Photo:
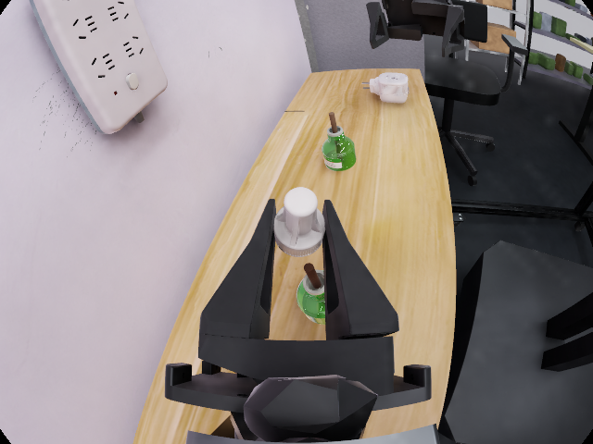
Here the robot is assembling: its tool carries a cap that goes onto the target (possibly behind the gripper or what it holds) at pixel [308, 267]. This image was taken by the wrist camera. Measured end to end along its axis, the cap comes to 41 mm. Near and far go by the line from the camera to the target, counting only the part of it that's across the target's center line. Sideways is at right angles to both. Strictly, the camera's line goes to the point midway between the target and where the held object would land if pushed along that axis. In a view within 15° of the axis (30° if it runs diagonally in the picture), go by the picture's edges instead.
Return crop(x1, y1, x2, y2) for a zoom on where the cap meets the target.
crop(240, 180, 360, 300)
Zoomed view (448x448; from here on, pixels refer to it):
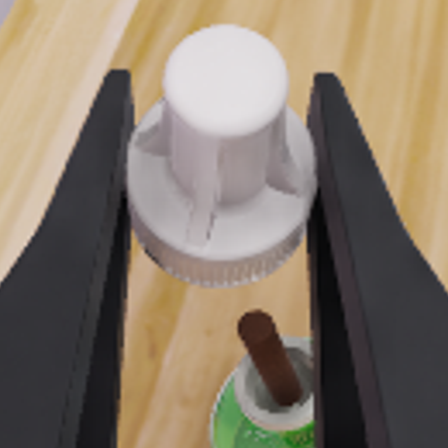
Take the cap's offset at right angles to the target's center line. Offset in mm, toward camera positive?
-3.3 mm
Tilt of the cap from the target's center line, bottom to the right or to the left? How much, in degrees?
9° left
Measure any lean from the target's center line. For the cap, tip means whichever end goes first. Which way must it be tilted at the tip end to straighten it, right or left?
right
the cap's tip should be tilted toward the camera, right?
yes
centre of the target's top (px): [255, 325]
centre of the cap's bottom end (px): [219, 199]
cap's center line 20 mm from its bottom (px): [222, 147]
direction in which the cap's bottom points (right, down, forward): [-0.01, 0.40, 0.92]
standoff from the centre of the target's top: 36.2 mm
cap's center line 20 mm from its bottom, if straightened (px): [185, 121]
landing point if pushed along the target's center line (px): [266, 303]
